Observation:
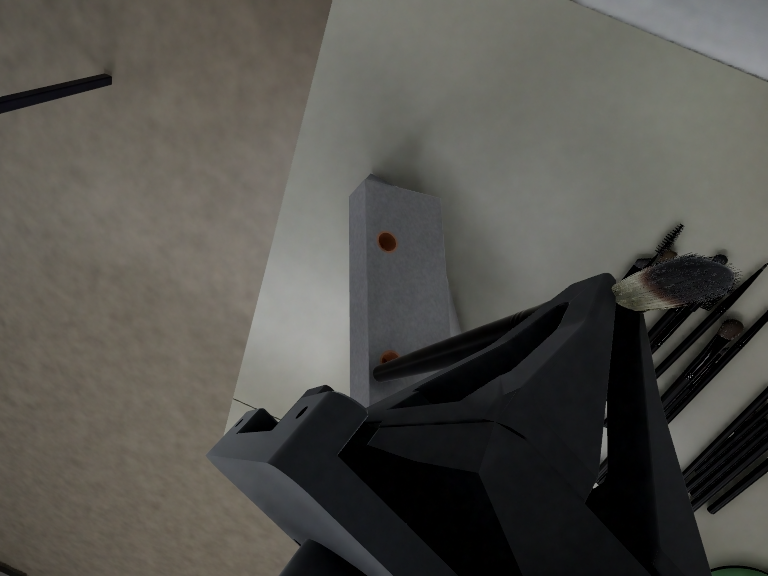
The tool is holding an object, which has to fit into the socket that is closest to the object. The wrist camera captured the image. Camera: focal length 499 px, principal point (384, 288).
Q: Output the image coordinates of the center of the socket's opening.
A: (391, 362)
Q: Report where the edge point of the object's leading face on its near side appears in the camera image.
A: (372, 376)
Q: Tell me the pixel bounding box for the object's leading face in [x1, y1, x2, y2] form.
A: [371, 365, 387, 382]
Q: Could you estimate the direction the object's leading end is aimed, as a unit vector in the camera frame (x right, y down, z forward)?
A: [-0.45, 0.28, 0.84]
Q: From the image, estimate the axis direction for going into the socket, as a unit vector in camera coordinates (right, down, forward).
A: [-0.47, 0.30, 0.83]
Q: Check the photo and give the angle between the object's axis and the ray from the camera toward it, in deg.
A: 27.8
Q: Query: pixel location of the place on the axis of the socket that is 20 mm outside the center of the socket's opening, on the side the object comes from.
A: (409, 356)
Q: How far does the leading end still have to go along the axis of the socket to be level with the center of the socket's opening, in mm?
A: 1.5 mm
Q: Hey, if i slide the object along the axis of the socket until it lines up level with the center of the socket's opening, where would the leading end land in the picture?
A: (378, 374)
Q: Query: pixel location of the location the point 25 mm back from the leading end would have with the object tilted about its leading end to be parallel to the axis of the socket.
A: (403, 366)
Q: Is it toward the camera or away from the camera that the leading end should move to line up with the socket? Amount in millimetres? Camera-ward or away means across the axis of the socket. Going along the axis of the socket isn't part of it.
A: 10.1 mm away
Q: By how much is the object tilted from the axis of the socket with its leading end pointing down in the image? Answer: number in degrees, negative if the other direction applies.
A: -0.9
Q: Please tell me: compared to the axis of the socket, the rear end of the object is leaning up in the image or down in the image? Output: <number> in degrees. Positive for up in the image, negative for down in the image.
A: -0.9
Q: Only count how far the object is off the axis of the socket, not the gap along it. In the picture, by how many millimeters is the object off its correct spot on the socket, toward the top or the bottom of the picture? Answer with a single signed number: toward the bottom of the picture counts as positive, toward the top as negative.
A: +3.6 mm
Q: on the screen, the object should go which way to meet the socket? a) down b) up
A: b
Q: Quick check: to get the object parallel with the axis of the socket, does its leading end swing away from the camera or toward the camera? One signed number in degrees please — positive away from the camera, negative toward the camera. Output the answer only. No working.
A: -1.3
